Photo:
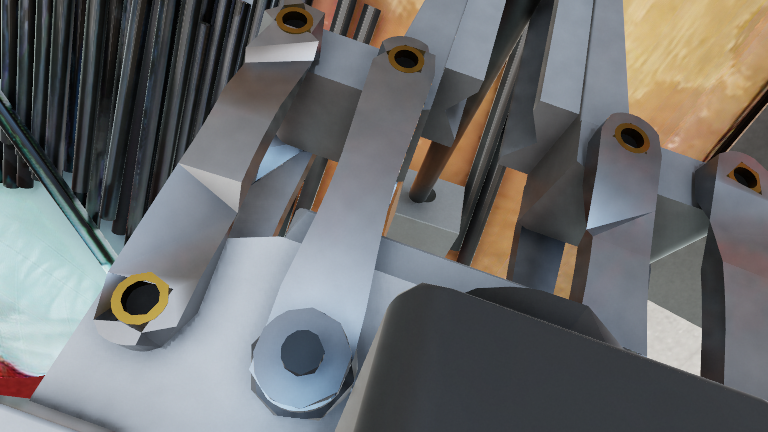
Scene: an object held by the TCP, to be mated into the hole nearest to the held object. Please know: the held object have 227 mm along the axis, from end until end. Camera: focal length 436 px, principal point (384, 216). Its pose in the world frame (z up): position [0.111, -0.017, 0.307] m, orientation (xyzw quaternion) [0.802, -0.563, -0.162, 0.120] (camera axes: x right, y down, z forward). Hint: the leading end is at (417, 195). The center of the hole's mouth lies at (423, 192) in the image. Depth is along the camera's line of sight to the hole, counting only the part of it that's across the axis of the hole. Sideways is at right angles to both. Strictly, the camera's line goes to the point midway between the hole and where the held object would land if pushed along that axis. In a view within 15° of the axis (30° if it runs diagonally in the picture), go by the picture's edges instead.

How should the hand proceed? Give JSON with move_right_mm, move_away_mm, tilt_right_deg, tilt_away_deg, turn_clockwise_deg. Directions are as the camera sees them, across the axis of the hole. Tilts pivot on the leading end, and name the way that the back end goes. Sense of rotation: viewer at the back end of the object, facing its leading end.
{"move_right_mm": 2.3, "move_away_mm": 8.5, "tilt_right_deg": -1, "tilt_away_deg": 22, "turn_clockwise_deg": 0}
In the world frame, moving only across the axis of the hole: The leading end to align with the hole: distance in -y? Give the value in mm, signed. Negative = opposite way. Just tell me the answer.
3.2
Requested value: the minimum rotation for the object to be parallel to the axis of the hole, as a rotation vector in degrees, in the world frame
[0, 22, -1]
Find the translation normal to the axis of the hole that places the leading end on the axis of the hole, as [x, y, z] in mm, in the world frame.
[3.6, -3.2, -7.3]
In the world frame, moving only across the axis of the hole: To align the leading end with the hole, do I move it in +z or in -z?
-z
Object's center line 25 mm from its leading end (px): (425, 180)
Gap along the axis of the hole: 4.4 mm
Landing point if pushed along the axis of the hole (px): (415, 199)
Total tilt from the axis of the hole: 22°
